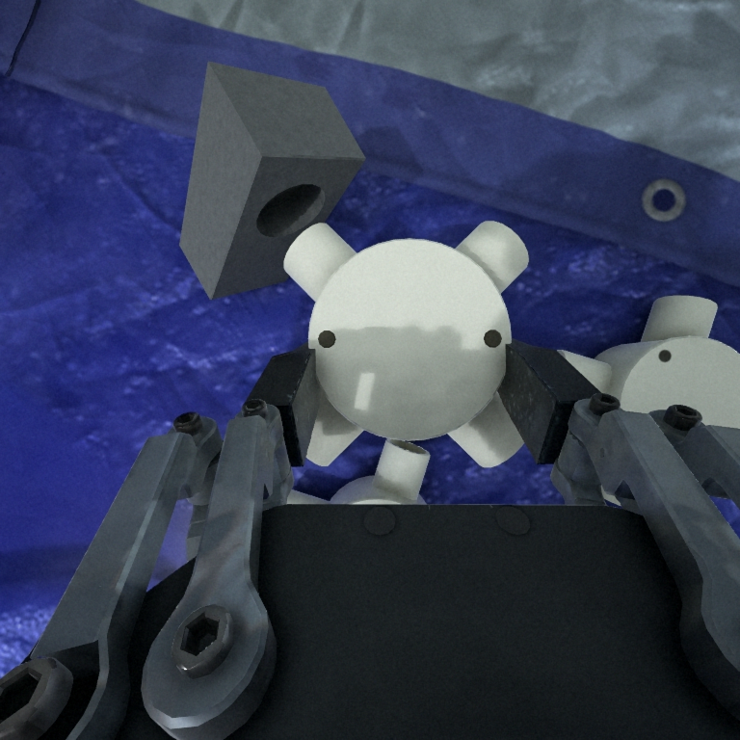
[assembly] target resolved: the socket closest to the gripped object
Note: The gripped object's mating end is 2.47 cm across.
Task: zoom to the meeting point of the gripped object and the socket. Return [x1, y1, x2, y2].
[180, 130, 510, 460]
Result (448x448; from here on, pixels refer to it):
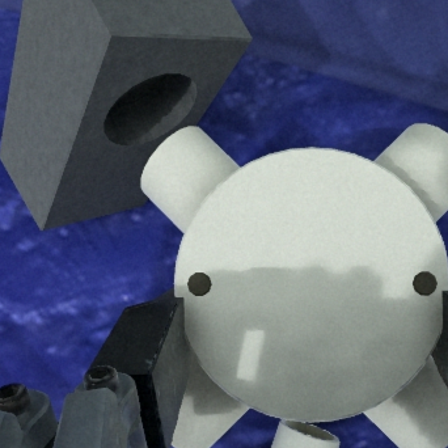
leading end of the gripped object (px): (171, 160)
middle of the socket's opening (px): (151, 112)
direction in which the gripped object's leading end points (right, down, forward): [-0.71, -0.71, 0.03]
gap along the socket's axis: 14.9 mm
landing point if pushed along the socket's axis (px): (146, 116)

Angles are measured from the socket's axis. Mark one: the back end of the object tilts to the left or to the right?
right

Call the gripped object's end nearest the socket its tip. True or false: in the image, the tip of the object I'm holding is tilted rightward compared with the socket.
False

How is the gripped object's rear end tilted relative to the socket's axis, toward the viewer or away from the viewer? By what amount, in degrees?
toward, 1°
